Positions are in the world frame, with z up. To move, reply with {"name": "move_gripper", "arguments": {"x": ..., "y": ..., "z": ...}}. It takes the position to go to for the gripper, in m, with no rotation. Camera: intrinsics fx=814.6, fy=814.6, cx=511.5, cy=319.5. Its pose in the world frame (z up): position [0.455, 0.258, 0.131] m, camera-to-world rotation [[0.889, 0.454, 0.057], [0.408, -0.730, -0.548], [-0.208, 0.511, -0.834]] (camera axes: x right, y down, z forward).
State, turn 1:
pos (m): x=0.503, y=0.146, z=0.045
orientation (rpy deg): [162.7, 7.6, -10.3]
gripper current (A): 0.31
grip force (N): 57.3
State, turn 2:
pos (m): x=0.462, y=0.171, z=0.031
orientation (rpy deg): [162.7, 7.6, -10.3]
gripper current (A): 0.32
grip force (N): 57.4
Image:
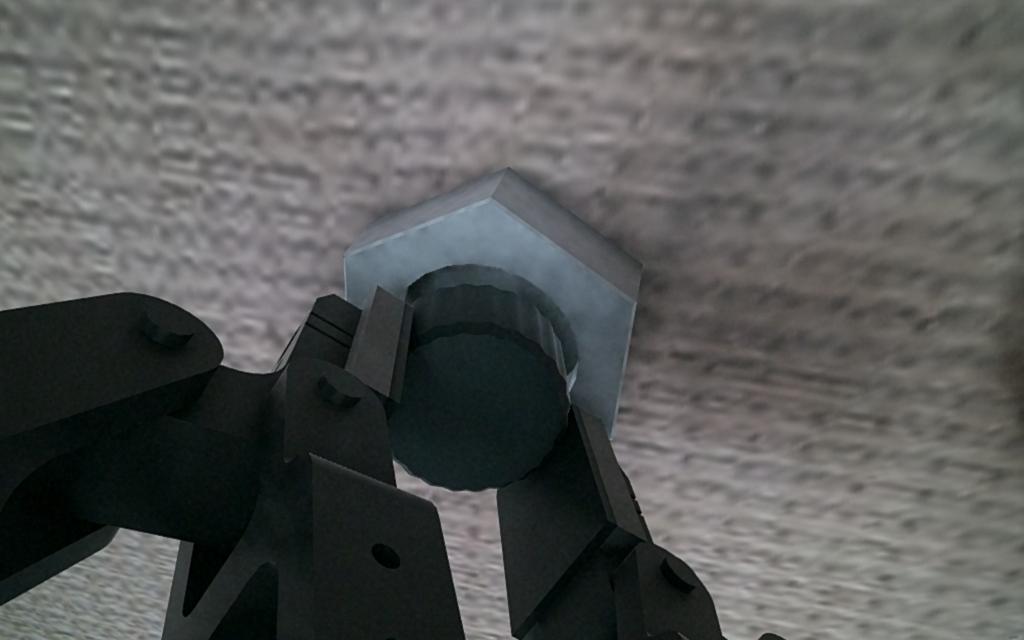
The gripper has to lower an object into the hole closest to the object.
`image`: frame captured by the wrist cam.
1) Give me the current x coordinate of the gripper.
0.462 m
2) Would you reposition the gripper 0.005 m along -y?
{"name": "move_gripper", "arguments": {"x": 0.462, "y": 0.166, "z": 0.031}}
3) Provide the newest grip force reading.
57.4 N
